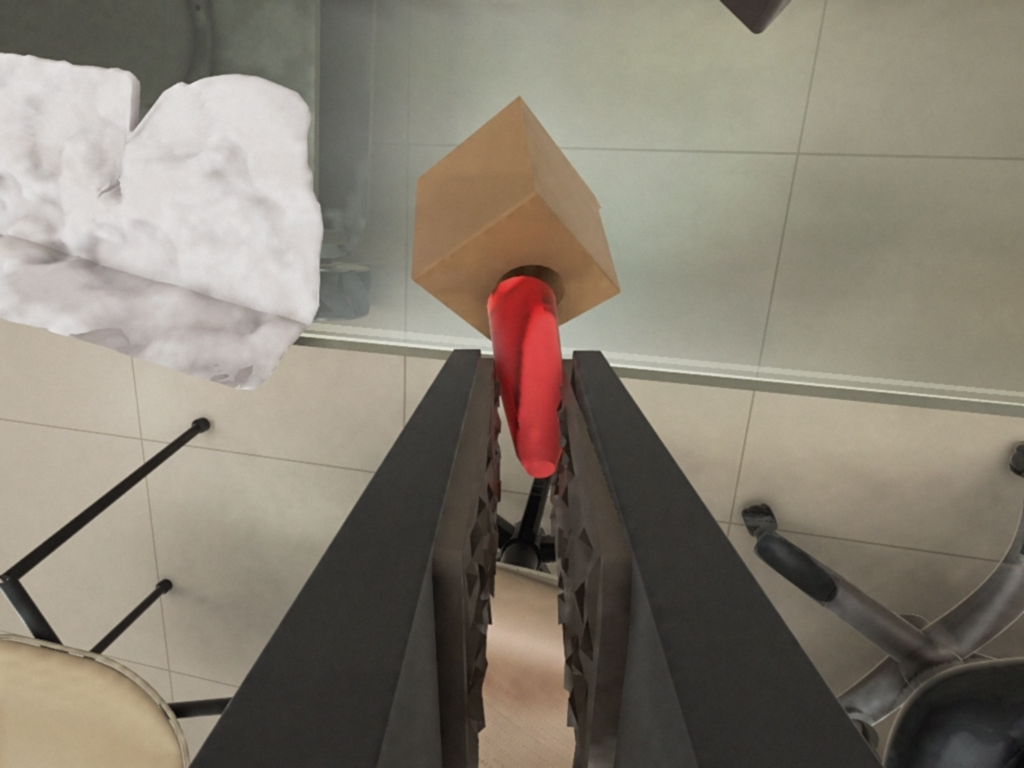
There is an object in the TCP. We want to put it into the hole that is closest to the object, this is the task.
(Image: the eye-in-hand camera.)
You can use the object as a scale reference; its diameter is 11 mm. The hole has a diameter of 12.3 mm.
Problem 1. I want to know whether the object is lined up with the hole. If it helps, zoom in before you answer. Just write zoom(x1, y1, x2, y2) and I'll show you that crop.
zoom(250, 130, 690, 570)
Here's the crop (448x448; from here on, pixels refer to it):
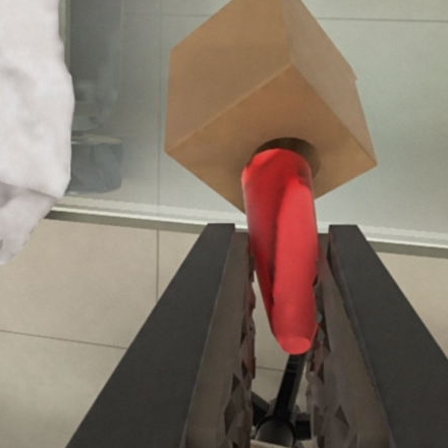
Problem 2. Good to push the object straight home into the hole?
Not yet. Swing the object's back end 8° away from the viewer, pivoting on its leading end. Shift the object 1.6 mm to the right and 3.1 mm away from the viewer. Then guide it straight in.
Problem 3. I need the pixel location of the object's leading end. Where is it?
(276, 178)
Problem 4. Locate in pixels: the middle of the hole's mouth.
(284, 165)
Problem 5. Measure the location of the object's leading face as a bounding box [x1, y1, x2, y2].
[241, 148, 311, 205]
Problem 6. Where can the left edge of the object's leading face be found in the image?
(242, 182)
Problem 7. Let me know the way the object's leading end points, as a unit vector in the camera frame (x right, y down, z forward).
[-0.06, -0.72, 0.70]
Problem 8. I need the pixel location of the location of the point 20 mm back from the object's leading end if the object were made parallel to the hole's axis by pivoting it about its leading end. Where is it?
(288, 282)
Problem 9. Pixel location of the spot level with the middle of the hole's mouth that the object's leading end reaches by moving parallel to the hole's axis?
(273, 153)
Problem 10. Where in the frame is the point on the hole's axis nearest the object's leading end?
(287, 190)
